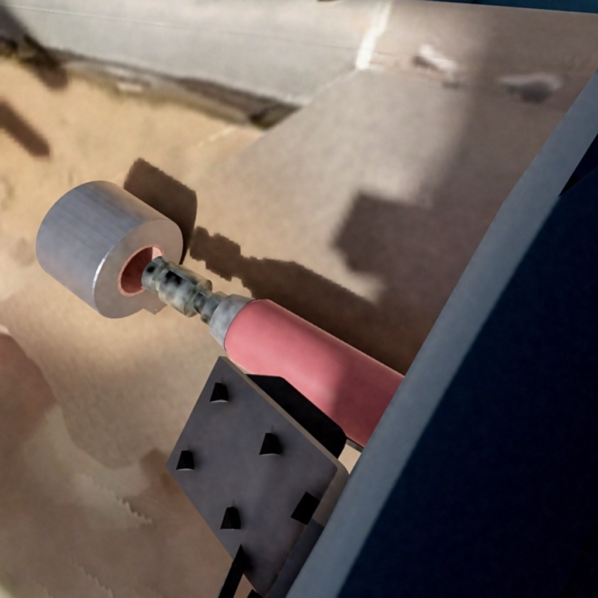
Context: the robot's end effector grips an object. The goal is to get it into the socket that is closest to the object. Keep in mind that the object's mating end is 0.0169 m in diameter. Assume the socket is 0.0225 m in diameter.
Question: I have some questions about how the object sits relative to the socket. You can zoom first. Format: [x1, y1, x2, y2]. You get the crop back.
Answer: [90, 160, 290, 360]
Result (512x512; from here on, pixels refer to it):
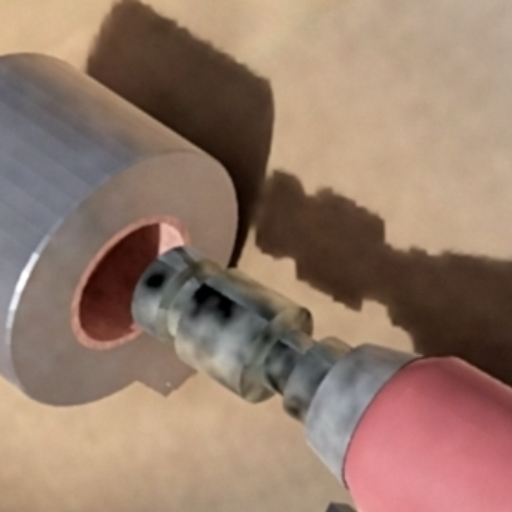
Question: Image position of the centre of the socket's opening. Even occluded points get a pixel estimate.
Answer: [133, 283]
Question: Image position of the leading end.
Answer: [162, 284]
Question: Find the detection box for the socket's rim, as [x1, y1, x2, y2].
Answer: [78, 223, 184, 341]
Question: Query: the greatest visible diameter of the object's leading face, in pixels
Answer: 94
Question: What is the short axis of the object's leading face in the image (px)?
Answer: 54
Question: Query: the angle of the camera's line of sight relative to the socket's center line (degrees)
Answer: 57.1
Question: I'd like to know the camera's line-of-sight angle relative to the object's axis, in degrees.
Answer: 56.3
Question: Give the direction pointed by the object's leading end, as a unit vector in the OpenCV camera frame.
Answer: [-0.83, -0.47, 0.30]
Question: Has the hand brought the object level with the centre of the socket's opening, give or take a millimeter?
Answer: no
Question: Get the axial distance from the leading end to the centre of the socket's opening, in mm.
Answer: 7.2
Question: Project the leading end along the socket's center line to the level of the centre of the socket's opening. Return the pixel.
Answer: [130, 262]
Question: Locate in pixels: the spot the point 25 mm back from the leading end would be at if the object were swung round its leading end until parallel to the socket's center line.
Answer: [279, 367]
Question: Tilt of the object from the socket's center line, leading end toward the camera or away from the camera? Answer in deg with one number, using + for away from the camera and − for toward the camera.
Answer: 1.9
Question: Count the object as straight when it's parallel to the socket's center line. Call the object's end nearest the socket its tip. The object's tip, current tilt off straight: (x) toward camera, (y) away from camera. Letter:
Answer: y
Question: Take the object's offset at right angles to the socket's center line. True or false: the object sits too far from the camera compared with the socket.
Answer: False
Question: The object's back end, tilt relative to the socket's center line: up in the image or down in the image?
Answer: up
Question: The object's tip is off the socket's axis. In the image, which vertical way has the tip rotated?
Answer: Down
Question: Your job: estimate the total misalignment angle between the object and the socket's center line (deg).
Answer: 3.8
